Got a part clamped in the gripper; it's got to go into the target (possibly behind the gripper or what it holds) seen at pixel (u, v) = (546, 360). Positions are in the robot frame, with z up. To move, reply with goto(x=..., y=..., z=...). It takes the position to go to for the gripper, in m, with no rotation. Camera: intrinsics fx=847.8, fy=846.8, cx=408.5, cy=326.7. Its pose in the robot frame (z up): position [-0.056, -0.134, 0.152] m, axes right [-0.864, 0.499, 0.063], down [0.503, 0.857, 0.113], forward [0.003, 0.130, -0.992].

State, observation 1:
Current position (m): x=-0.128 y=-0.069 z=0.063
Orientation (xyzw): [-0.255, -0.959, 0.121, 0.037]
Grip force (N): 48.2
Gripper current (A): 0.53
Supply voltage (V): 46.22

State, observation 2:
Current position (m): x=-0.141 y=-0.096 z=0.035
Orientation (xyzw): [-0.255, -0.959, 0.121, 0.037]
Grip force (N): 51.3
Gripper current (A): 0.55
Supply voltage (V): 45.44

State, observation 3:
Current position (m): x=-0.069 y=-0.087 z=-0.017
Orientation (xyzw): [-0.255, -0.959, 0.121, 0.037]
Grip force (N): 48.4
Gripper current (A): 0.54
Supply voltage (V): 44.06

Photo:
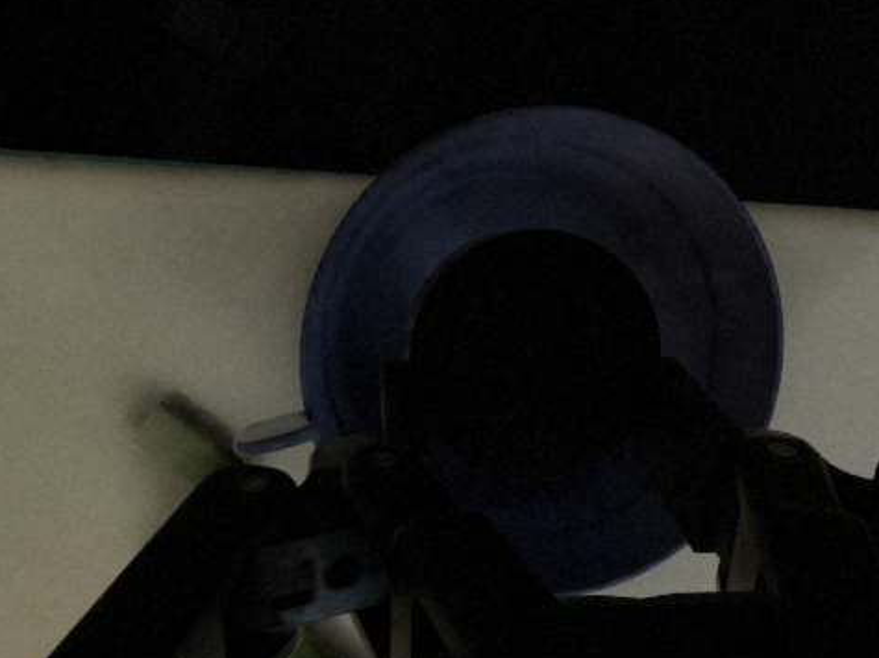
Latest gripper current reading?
0.54 A

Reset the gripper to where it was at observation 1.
goto(x=-0.128, y=-0.069, z=0.063)

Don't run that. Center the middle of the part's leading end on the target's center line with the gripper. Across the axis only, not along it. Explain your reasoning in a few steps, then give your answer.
Now at x=-0.069 y=-0.087 z=-0.017
Move by x=-0.004 y=0.006 z=0.000
x: -0.069 - 0.004 = -0.073
y: -0.087 + 0.006 = -0.081
z: -0.017 + 0.000 = -0.017
So: goto(x=-0.073, y=-0.081, z=-0.017)
